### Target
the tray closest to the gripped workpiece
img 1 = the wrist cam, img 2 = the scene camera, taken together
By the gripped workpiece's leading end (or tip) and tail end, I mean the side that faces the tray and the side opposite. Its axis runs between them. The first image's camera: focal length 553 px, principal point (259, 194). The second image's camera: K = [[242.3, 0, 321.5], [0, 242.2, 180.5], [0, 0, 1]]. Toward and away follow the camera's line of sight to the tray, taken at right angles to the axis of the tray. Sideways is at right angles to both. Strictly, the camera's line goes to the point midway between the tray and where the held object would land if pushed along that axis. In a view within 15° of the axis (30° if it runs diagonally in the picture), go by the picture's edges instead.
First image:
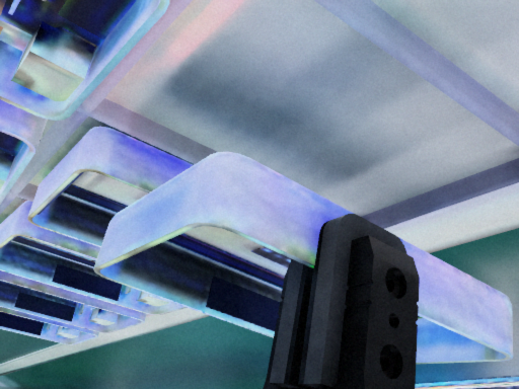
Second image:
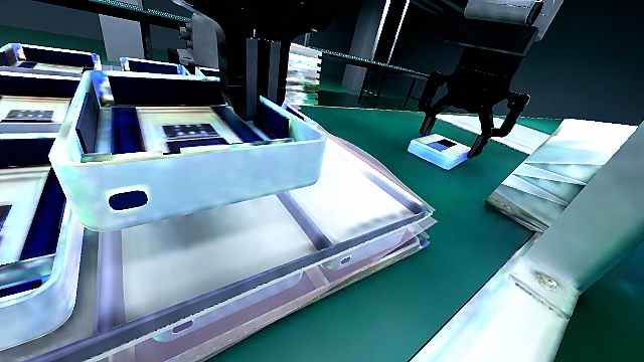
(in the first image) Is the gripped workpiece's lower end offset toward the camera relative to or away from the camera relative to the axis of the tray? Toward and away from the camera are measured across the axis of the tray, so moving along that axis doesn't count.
Away
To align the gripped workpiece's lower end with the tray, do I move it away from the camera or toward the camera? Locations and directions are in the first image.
Toward
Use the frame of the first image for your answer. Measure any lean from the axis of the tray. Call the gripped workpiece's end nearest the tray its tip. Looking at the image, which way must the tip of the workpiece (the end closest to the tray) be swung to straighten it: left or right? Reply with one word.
left
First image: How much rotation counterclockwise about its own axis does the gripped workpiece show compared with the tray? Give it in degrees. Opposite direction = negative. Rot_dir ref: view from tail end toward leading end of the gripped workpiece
0.6
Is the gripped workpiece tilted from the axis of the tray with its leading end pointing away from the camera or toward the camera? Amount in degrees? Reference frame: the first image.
Toward, 0.6°
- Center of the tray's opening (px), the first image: (318, 140)
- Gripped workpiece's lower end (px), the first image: (312, 255)
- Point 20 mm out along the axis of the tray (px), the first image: (313, 197)
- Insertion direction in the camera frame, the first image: [0.12, -0.88, 0.46]
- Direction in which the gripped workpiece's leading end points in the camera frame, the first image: [0.18, -0.88, 0.44]
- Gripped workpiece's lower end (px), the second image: (194, 141)
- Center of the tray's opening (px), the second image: (208, 193)
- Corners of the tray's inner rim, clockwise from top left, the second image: (111, 150), (244, 144), (329, 246), (110, 328)
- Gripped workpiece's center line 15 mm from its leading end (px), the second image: (190, 107)
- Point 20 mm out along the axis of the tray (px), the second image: (208, 161)
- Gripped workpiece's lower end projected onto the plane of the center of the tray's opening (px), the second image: (197, 203)
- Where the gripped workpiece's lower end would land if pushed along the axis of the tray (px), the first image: (320, 158)
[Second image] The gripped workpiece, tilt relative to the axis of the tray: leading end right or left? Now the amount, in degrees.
Right, 3.4°
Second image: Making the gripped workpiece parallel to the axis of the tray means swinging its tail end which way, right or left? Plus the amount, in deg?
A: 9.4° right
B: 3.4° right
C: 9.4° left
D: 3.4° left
B
